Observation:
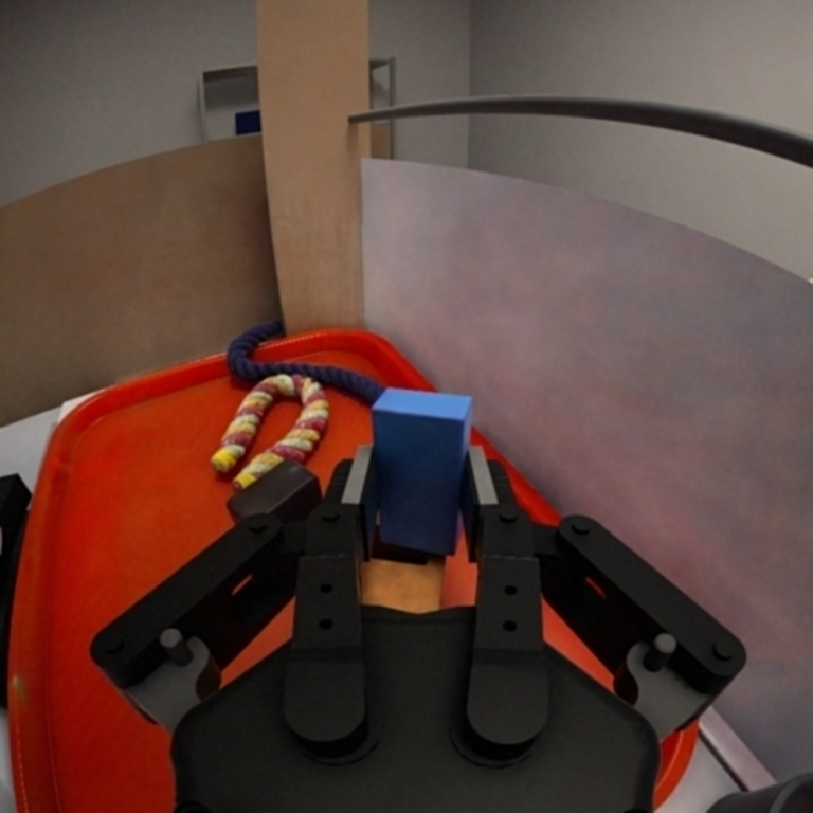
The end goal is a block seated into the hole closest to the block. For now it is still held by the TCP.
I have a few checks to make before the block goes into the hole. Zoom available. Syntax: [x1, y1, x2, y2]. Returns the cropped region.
[270, 380, 530, 640]
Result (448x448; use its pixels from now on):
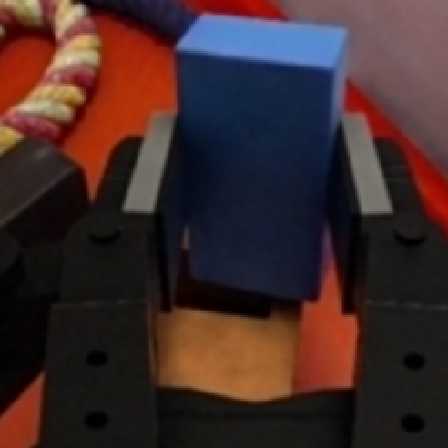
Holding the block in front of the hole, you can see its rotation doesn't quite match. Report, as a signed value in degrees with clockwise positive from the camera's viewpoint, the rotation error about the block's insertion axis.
+8 degrees
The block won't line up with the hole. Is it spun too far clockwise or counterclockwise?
It's spun 8° too far clockwise.
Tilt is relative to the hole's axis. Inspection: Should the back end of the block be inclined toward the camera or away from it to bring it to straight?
The back end should be inclined 8° toward the camera.
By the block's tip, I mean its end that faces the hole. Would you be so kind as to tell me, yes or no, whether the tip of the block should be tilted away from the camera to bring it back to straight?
Yes
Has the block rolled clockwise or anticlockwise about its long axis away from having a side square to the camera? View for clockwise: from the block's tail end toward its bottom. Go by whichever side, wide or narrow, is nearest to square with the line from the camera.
clockwise
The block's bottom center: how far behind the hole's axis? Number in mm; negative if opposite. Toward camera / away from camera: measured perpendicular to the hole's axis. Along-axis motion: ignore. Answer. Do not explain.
-0.6
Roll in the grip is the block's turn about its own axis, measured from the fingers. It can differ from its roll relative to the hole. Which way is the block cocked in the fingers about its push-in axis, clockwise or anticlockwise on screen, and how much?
clockwise, 15°
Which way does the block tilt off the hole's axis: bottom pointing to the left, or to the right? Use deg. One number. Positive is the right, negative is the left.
1
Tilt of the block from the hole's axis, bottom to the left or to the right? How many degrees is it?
1 degree right
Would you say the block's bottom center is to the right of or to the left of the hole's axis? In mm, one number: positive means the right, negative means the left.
12.6
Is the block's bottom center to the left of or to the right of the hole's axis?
right
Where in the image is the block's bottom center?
(262, 270)
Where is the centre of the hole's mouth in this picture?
(208, 280)
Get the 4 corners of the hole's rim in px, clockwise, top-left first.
(151, 244), (279, 260), (270, 319), (134, 300)
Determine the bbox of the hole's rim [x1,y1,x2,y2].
[134, 244, 279, 319]
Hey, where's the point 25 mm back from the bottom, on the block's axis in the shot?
(261, 187)
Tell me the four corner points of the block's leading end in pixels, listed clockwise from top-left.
(211, 237), (332, 259), (318, 306), (190, 280)
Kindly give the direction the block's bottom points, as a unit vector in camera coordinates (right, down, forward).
[0.03, 0.88, 0.47]
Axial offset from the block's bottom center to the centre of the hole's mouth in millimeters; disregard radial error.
4.9 mm
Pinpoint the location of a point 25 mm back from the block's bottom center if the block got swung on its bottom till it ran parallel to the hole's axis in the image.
(265, 199)
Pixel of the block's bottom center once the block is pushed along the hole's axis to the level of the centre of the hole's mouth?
(261, 282)
